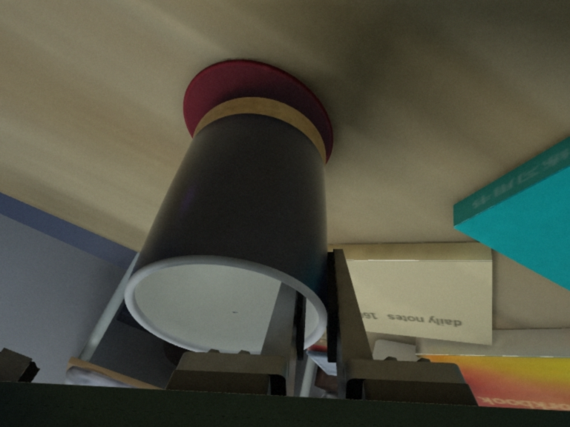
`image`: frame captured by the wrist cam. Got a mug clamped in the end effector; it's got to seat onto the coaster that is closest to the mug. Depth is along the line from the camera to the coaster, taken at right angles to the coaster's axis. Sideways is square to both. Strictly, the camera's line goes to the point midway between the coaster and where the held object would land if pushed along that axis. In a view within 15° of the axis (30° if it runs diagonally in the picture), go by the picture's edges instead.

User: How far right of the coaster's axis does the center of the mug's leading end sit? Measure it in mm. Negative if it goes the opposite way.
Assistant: 7.0

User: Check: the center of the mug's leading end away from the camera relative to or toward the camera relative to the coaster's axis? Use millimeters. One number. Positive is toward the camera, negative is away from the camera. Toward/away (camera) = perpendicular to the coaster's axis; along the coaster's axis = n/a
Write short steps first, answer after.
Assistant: Leading end at (259, 157), coaster at (256, 134)
Gap along the axis ≈ 11.9 mm
Pushed straight on, it lands at (264, 143)
Its miss has a component of 4.8 px away from the camera
Scale that way ≈ 1.2 px/mm
Offset = 4.8 / 1.2 = 4.0 mm
Answer: -4.0

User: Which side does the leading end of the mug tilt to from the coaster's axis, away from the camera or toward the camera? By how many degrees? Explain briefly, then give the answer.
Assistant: Leading end at (259, 157)
50 mm back along its center line: (246, 221)
If it were straight, that would be at (230, 226)
The difference has a component of 9.3 px toward the camera
At about 1.06 px/mm, that's 9.3 / 1.06 = 8.8 mm
Its rear end leans asin(8.8 / 50) = 10° that way, so its leading end points away from the camera
Answer: 10° away

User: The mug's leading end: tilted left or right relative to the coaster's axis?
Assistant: Left

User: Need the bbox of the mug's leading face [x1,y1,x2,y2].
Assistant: [193, 96, 325, 204]

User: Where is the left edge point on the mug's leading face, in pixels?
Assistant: (194, 133)

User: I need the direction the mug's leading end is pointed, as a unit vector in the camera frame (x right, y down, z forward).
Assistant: [0.08, -0.72, 0.69]

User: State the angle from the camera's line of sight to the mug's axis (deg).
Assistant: 39

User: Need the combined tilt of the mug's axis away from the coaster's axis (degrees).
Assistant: 12
